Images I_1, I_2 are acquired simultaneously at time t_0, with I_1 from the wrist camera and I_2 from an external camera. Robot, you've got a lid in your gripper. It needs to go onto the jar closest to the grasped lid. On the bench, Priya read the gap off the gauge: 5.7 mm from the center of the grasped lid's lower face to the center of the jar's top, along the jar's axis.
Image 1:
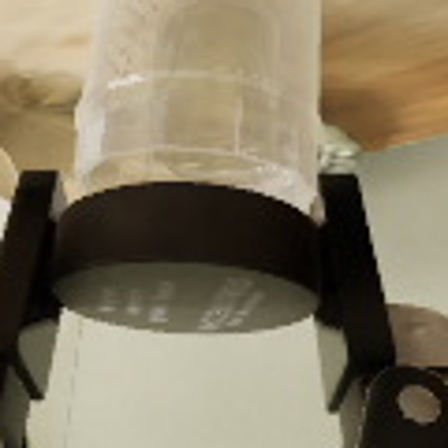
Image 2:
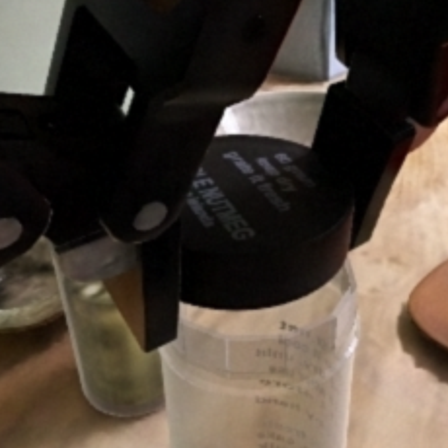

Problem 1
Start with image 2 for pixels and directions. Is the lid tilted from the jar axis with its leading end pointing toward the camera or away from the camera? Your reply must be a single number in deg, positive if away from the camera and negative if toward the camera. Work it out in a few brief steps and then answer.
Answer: If it were straight, the lid would be seen about 59° from end-on
It's seen about 54° from end-on
Its tail end leans 59 - 54 = 5° toward the camera, so its leading end points away from the camera
Final answer: +5

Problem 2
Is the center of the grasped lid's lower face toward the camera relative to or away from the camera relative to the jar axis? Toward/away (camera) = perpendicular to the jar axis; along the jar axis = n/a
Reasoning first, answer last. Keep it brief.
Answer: Image 2: leading end at [238, 233], jar at [256, 272]
Image 1: leading end at [187, 238], jar at [192, 196]
Let g be the gap along the axis, d the offset away from image 2's camera, and s the offset to the right in image 2
s ≈ -3.8 mm
In image 2 it looks 8.9 mm out along the axis: 0.82 g + 0.58 d + 0.01 s = 8.9
In image 1 it looks -0.4 mm across the axis (right is positive): -0.5 d - 0.87 s = -0.4
Solving: g = 5.7 mm, d = 7.4 mm
Final answer: Away

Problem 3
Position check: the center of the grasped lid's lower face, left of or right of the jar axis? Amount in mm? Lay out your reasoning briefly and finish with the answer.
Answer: Leading end at [238, 233], jar at [256, 272]
Gap along the axis ≈ 5.7 mm
Pushed straight on, it lands at [239, 254]
Its miss has a component of 16.5 px left
Scale that way ≈ 4.38 px/mm
Offset = 16.5 / 4.38 = 3.8 mm
Final answer: 3.8 mm left
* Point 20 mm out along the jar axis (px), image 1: [186, 303]
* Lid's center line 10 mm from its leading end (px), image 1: [185, 287]
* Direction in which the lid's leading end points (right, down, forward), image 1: [0.06, -0.90, 0.43]
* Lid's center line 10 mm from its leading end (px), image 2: [237, 196]
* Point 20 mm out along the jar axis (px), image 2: [253, 192]
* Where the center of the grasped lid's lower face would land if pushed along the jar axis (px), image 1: [189, 210]
